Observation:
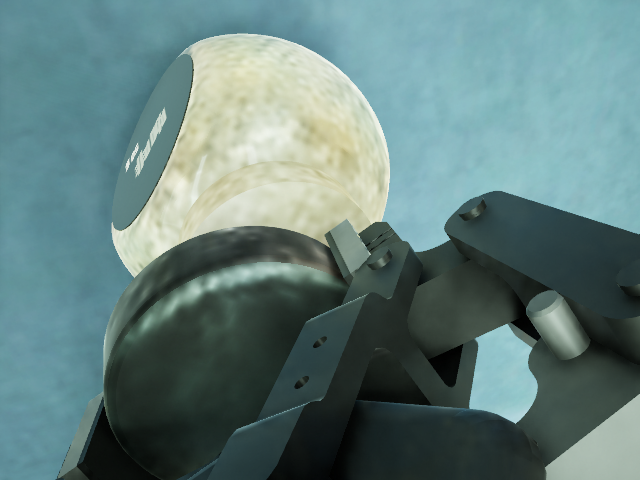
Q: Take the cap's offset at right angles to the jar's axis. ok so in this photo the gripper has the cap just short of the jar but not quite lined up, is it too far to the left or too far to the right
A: too far to the left
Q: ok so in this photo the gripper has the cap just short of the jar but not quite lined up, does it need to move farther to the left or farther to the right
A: farther to the right
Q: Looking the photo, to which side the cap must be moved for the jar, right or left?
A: Right
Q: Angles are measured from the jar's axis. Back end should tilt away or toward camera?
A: away
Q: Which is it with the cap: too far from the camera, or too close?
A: Too far from the camera, 1.5 mm.
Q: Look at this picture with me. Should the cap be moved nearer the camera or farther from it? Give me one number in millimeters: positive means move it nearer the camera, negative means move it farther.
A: +1.5 mm
